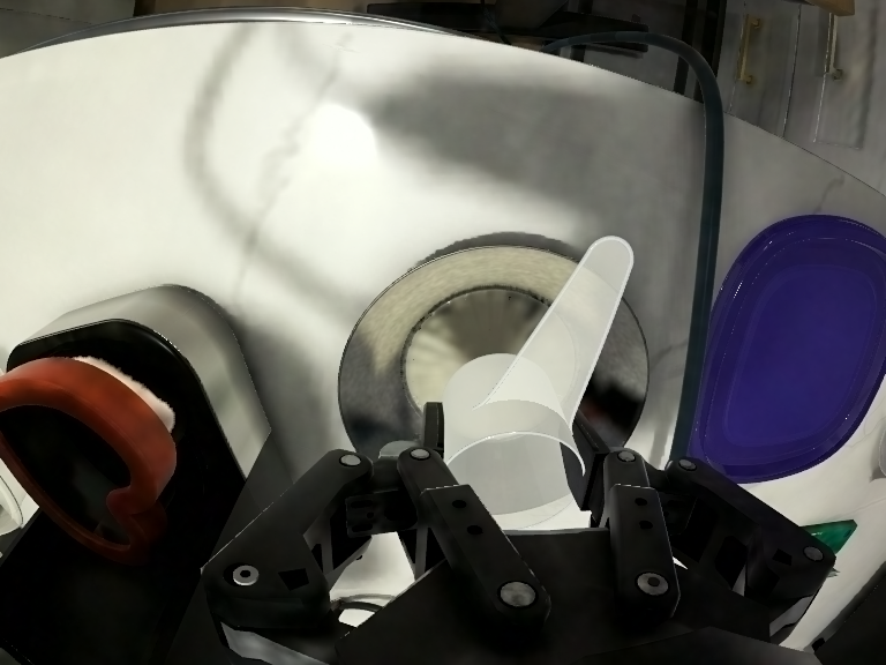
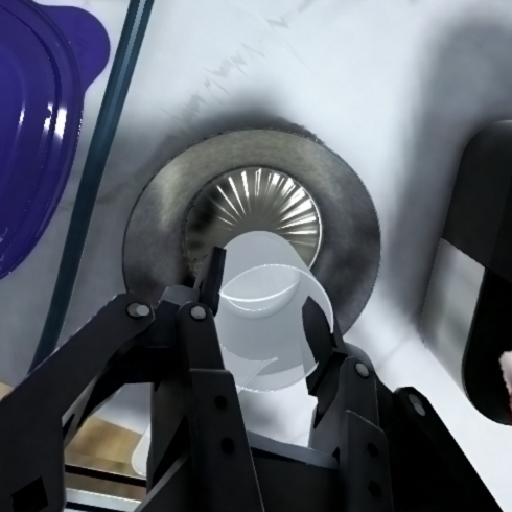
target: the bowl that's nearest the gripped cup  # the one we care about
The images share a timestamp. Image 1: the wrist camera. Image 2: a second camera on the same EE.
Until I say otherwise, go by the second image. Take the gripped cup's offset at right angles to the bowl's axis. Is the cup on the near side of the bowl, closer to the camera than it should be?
No
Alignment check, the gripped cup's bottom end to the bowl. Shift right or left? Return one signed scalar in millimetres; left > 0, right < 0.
-1.6
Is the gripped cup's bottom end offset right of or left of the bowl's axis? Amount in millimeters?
left, 1.6 mm
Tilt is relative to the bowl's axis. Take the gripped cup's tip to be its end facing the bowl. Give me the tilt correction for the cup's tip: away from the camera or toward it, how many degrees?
Toward the camera, 4°
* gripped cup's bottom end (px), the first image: x=497, y=397
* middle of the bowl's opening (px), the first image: x=498, y=404
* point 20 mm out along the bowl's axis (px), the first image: x=504, y=432
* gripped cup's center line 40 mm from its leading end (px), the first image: x=508, y=470
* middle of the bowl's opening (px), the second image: x=257, y=256
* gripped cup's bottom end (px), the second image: x=256, y=272
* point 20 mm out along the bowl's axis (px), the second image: x=260, y=277
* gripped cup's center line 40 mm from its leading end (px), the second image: x=267, y=316
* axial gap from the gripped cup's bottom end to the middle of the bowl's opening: 4.5 mm
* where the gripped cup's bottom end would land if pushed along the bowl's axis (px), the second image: x=256, y=268
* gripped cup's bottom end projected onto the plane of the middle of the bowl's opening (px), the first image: x=495, y=391
